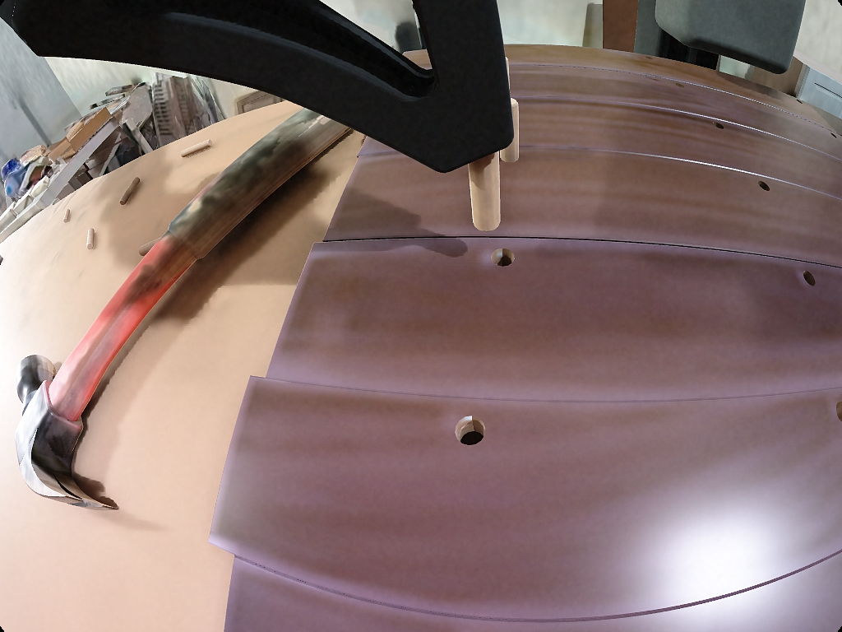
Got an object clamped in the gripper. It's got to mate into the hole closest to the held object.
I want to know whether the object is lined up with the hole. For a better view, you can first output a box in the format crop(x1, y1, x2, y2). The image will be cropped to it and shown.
crop(400, 120, 560, 280)
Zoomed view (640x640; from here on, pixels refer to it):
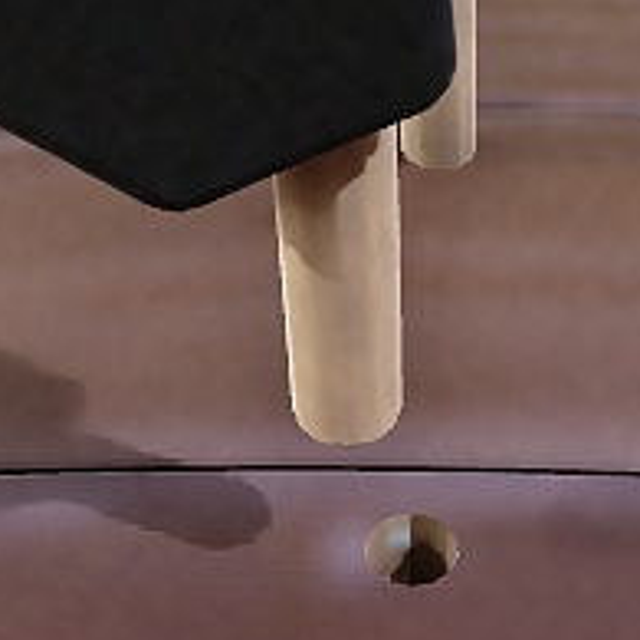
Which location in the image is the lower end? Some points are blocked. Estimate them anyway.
[347, 417]
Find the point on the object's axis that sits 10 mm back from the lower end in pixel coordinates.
[339, 259]
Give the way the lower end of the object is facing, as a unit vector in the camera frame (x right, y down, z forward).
[0.16, 0.57, 0.80]
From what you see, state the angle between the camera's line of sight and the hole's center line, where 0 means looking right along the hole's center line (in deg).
40.4°
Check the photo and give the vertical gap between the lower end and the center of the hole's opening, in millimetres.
10 mm
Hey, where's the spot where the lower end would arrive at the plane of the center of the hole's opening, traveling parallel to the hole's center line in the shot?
[353, 547]
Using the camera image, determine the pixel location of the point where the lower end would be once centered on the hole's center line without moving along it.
[411, 418]
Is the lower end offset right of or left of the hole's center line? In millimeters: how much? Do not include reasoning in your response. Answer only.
left, 3 mm
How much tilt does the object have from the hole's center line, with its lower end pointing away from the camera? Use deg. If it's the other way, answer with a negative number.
-4.0
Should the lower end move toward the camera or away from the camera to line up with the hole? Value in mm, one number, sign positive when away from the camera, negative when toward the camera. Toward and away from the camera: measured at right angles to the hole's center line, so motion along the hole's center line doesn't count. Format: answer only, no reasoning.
0
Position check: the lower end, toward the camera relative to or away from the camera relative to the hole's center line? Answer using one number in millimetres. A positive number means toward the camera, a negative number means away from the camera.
0
